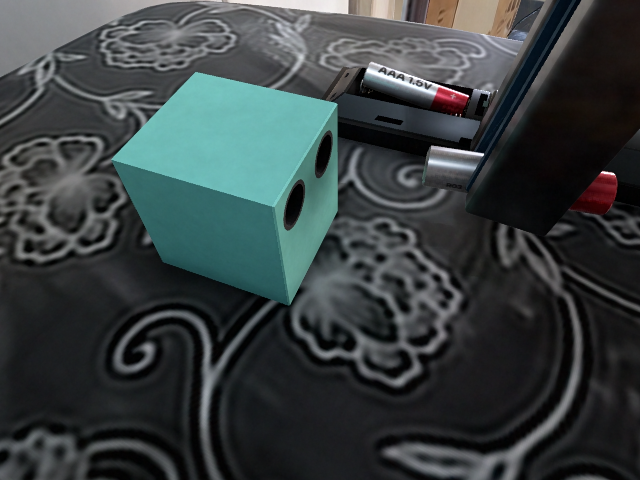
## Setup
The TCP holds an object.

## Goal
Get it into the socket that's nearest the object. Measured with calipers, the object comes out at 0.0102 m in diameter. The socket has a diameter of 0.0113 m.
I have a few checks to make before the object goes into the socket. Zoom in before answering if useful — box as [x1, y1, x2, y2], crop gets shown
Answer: [240, 30, 490, 280]
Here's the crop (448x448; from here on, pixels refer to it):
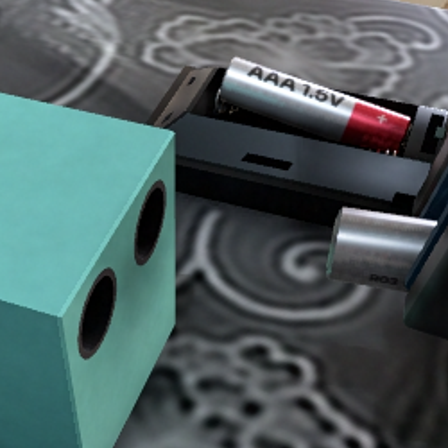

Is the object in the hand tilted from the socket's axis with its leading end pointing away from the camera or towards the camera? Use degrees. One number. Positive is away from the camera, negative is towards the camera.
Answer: -5

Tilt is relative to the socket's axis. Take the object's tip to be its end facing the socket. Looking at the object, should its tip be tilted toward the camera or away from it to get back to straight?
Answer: away

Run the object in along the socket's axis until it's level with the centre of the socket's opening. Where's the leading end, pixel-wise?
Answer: [147, 197]

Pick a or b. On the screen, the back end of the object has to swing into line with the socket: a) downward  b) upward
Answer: a

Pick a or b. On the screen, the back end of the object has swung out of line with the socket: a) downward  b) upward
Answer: b

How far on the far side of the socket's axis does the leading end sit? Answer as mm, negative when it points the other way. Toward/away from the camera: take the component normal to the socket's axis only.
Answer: -5

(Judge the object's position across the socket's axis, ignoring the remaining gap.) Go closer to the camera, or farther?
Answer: Farther.

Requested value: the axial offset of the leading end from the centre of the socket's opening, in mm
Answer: 28

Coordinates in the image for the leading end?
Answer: [330, 242]

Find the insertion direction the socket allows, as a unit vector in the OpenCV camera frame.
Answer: [-0.93, -0.28, 0.25]

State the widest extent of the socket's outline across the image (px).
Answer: 73

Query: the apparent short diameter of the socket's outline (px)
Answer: 21

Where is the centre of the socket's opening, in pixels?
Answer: [150, 223]

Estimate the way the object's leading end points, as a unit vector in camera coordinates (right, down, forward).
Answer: [-0.97, -0.19, 0.18]

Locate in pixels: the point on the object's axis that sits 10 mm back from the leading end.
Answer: [403, 254]
